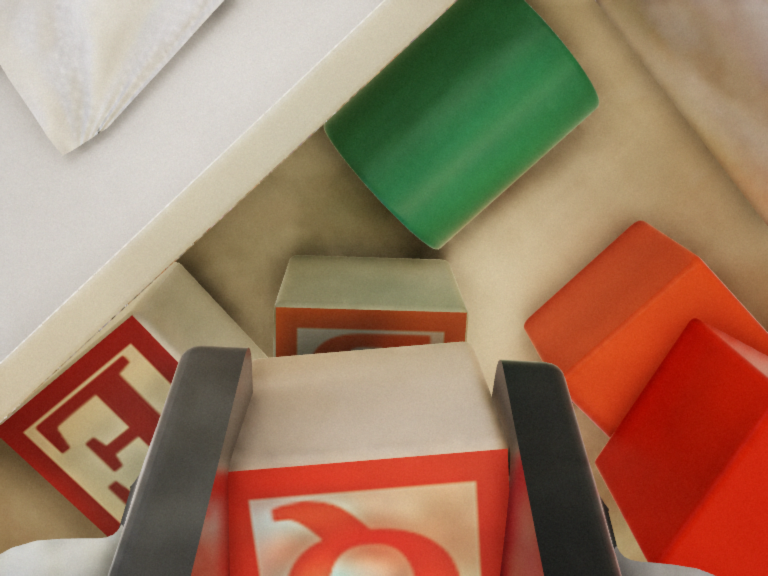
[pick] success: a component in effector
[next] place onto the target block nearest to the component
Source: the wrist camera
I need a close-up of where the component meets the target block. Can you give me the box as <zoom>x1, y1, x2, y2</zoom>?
<zoom>120, 146, 550, 576</zoom>
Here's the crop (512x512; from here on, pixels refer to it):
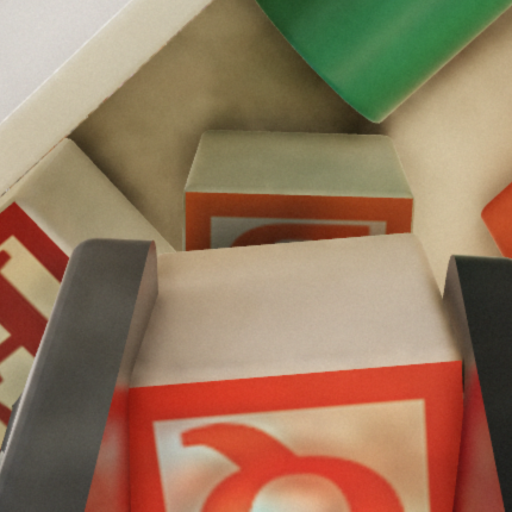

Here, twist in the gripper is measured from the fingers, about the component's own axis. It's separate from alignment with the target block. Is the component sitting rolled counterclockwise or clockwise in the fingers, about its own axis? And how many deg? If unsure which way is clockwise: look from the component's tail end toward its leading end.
7° counterclockwise

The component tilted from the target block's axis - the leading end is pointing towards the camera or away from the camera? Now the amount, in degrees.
0°

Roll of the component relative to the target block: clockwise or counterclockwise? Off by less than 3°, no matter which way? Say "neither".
counterclockwise

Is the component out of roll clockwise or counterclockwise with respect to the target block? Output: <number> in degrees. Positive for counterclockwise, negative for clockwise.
7
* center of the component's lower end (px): (297, 362)
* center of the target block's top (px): (295, 299)
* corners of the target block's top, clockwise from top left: (181, 187), (417, 194), (402, 402), (181, 397)
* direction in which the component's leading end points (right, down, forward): [-0.02, -0.29, 0.96]
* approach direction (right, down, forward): [-0.03, -0.30, 0.95]
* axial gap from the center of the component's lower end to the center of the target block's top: 16.4 mm
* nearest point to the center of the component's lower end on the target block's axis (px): (297, 359)
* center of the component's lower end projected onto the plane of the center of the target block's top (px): (296, 301)
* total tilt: 0°
